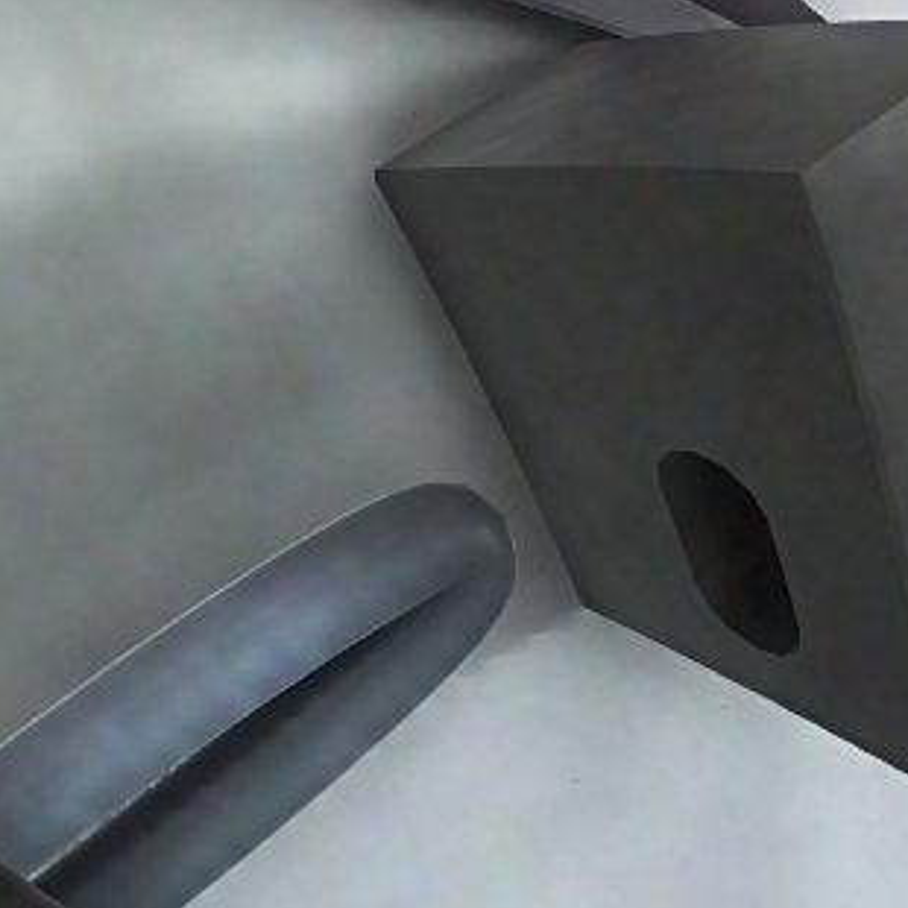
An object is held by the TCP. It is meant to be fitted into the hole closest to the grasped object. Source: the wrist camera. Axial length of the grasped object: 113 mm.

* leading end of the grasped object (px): (497, 520)
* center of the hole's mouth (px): (729, 555)
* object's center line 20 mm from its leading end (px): (316, 658)
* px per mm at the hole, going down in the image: 10.3
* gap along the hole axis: 22 mm
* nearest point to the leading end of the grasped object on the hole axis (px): (575, 687)
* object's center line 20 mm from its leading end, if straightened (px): (315, 663)
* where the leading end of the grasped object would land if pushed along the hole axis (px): (668, 386)

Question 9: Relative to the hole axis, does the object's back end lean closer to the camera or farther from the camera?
closer

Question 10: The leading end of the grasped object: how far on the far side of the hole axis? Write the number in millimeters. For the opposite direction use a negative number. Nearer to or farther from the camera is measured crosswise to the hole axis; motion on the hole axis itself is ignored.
-11

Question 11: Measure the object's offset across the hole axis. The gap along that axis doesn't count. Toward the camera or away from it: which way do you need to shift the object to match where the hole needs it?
Away
